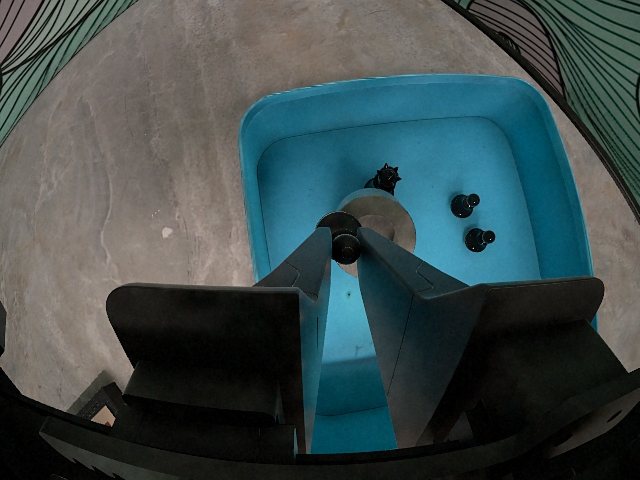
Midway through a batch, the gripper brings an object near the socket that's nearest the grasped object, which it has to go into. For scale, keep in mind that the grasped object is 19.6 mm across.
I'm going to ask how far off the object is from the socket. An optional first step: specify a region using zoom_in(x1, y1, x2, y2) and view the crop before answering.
zoom_in(270, 130, 490, 350)
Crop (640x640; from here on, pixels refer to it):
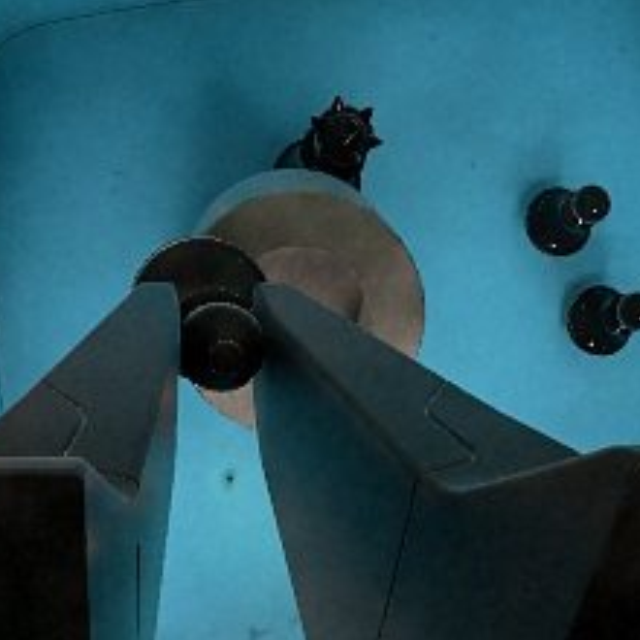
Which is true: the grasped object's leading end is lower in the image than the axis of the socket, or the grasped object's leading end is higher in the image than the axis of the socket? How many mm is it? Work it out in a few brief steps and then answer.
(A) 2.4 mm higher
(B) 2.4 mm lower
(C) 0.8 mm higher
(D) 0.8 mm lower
Leading end at (198, 303), socket at (298, 318)
Gap along the axis ≈ 2.3 mm
Pushed straight in, it lands at (199, 299)
Its miss has a component of 16.5 px toward the top of the picture
Scale that way ≈ 6.75 px/mm
Offset = 16.5 / 6.75 = 2.4 mm
So: A
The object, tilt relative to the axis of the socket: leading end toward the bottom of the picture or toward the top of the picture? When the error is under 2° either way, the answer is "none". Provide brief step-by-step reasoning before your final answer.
Leading end at (198, 303)
30 mm back along its center line: (222, 351)
If it were straight, that would be at (181, 371)
The difference has a component of 20.1 px toward the top of the picture
At about 8.68 px/mm, that's 20.1 / 8.68 = 2.3 mm
Its back end leans asin(2.3 / 30) = 4° that way, so its leading end points toward the bottom of the picture
So: Down
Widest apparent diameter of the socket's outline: 148 px
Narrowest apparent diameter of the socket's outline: 142 px
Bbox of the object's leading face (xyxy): [129, 234, 266, 369]
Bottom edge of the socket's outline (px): (295, 388)
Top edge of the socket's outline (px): (301, 245)
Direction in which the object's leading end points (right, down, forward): [-0.03, -0.19, 0.98]
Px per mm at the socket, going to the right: 6.9
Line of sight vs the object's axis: 11°
